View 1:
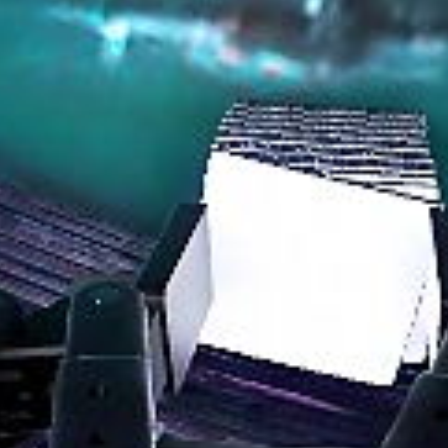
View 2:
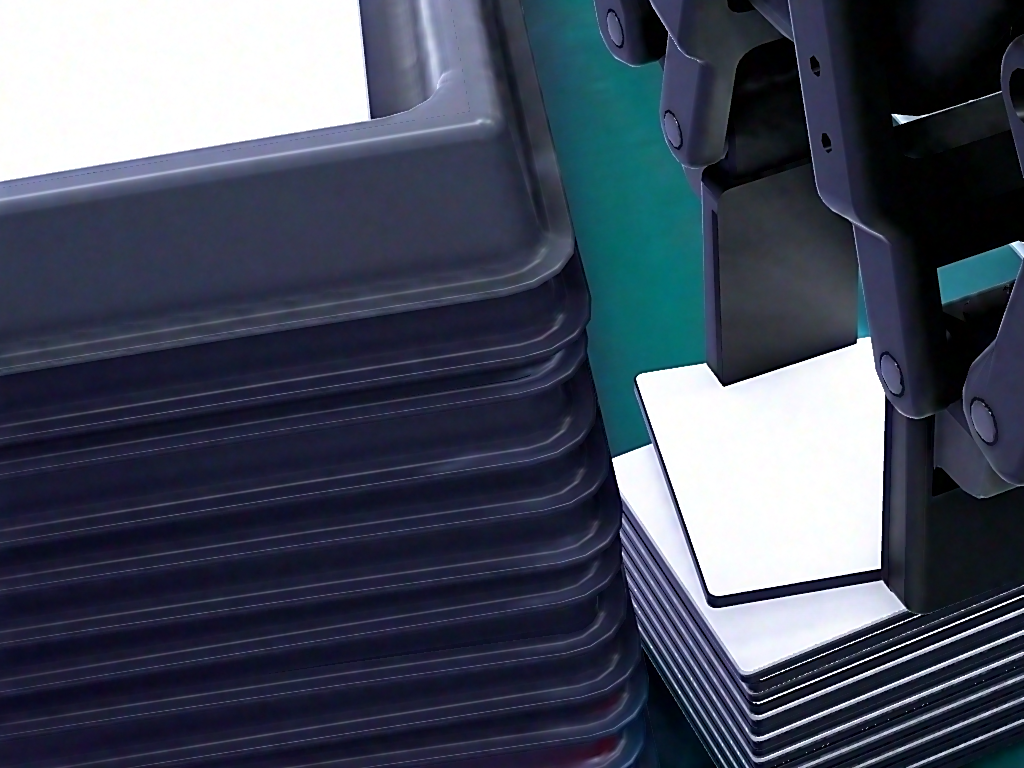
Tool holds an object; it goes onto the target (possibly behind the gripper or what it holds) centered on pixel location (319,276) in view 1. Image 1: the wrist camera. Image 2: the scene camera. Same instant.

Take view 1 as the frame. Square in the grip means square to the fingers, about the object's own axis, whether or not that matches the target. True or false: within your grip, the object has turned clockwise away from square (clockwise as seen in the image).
True
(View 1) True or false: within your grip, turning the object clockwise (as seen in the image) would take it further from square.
True
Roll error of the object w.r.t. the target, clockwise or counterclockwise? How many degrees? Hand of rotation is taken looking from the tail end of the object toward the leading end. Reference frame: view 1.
11.6° clockwise
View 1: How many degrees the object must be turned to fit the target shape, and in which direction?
11.6° counterclockwise
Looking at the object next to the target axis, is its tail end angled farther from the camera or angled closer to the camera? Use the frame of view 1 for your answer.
closer
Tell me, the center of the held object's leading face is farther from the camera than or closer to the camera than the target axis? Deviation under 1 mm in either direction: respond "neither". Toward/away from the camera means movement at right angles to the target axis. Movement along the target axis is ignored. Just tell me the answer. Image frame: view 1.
closer
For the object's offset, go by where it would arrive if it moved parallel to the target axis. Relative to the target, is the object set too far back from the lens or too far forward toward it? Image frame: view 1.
Too far forward toward the lens, 3.1 mm.
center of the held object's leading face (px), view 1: (307, 272)
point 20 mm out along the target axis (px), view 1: (308, 331)
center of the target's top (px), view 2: (813, 505)
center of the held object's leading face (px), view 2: (826, 466)
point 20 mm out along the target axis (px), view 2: (803, 398)
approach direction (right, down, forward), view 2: [0.15, 0.76, 0.64]
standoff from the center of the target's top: 4.3 mm
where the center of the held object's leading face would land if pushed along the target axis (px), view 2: (828, 488)
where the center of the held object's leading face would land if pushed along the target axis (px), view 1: (309, 261)
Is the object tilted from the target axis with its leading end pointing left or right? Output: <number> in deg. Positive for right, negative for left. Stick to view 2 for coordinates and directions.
-4.8
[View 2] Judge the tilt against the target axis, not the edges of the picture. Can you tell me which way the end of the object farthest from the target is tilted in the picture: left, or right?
Right
